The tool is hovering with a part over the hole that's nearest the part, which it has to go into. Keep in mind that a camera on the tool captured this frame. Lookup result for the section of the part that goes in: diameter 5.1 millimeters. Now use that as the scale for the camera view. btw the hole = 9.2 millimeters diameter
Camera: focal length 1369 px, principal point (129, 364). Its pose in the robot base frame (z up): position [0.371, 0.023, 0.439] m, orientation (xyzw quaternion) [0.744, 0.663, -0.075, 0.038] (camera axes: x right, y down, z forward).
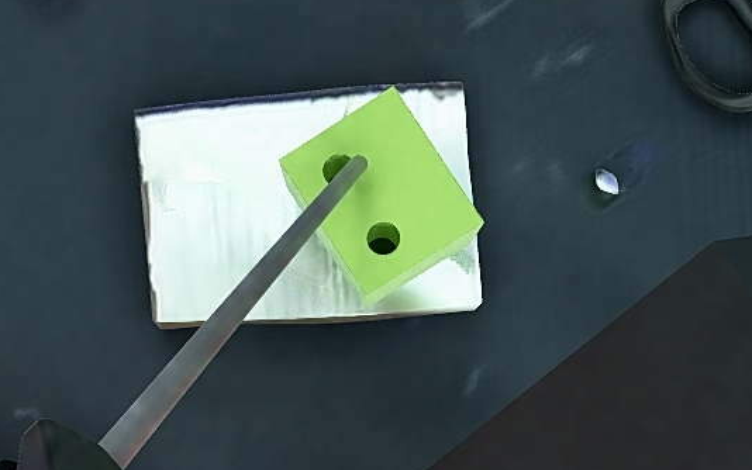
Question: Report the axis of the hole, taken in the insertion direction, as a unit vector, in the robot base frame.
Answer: [0.00, 0.00, -1.00]

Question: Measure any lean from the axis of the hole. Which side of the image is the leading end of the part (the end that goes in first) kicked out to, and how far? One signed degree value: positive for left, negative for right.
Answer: -10°

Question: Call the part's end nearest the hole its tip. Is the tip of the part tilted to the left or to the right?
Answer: The tip is tilted to the right.

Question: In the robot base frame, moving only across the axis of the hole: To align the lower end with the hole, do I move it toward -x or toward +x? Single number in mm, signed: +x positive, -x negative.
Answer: 0.5

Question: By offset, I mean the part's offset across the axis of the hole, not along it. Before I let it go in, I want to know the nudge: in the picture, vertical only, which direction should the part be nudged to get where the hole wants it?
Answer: Down

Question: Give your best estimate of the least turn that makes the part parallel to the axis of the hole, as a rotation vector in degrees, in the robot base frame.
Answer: [-12, -20, 0]

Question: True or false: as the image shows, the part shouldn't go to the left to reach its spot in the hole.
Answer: False

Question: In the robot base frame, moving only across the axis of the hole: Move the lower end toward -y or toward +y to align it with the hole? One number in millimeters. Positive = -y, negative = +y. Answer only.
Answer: 5.3

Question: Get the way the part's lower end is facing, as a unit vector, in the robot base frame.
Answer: [-0.35, 0.21, -0.91]

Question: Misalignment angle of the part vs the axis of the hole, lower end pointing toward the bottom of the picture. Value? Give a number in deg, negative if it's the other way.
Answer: -22

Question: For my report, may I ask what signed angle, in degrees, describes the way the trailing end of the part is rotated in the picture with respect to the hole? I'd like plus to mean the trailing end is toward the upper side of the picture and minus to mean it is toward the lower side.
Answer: -22°

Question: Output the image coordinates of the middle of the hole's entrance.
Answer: (339, 170)

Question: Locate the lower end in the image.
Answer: (358, 164)

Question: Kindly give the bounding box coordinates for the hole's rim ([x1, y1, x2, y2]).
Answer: [322, 153, 356, 187]

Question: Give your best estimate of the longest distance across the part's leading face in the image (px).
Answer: 19 px

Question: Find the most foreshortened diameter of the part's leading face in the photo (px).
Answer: 18 px

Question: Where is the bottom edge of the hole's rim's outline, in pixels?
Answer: (339, 187)

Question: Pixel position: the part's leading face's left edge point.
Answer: (349, 164)

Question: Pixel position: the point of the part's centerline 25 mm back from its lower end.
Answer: (342, 183)

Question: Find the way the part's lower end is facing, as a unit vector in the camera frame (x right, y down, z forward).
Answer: [0.32, -0.33, 0.89]

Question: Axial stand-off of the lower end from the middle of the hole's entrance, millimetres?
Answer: Hard to tell from nearly end-on: roughly 0 to 31 mm. A side view would help.

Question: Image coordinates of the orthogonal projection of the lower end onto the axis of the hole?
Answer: (339, 168)

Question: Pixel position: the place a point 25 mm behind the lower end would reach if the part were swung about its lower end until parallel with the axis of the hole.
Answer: (359, 145)

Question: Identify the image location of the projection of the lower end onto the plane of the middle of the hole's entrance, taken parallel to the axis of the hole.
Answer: (358, 166)
